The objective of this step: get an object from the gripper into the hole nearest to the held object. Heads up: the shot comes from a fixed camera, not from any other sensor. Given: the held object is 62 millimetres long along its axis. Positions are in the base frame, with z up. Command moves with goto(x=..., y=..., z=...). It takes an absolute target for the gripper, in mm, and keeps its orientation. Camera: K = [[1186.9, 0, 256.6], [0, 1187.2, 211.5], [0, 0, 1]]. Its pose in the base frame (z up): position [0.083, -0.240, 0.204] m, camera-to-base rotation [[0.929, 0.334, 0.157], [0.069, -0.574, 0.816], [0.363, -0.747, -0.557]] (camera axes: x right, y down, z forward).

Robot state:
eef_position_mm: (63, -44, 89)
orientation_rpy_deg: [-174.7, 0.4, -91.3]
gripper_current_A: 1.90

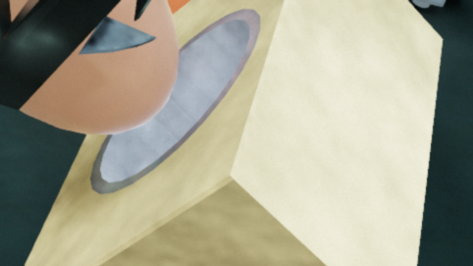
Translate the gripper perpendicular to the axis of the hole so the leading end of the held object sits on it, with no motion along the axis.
goto(x=63, y=-36, z=90)
